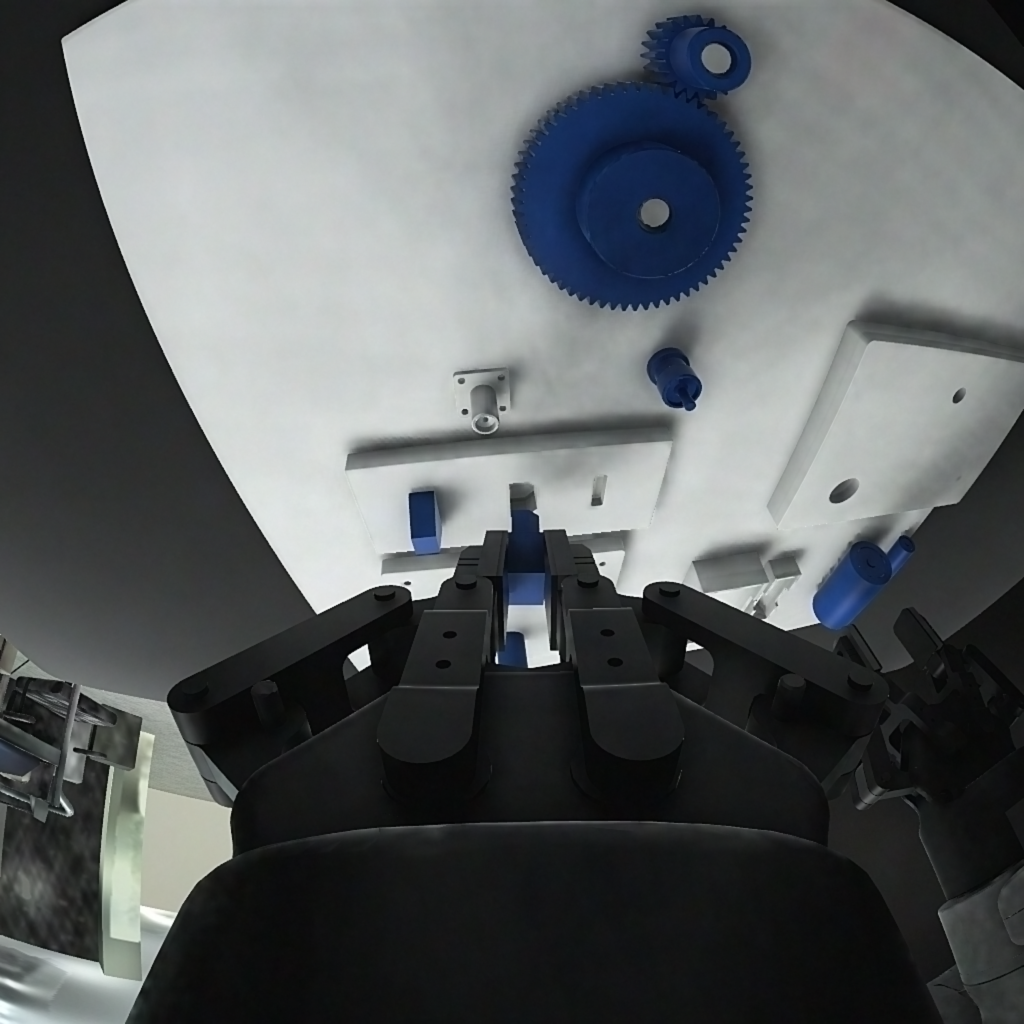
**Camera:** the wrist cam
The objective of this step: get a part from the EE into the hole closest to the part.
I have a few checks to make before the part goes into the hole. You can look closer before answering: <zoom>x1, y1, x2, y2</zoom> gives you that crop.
<zoom>420, 440, 620, 640</zoom>
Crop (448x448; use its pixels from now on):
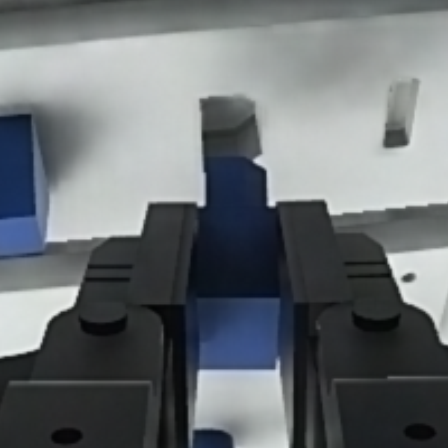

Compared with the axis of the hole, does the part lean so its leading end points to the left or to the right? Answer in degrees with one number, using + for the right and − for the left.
6

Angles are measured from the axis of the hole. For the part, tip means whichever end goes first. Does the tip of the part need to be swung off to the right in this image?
No.

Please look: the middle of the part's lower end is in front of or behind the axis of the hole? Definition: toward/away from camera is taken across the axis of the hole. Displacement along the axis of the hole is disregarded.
In front

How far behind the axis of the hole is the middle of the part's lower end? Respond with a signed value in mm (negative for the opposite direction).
-5.2

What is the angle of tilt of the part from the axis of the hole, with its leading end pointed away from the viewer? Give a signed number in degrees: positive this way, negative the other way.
-1
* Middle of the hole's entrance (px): [232, 134]
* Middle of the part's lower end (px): [235, 192]
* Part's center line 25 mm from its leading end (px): [237, 333]
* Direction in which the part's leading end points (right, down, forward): [0.00, -0.79, 0.62]
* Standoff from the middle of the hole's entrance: 16.2 mm
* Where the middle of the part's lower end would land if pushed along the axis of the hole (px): [223, 114]
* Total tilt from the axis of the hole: 6 degrees
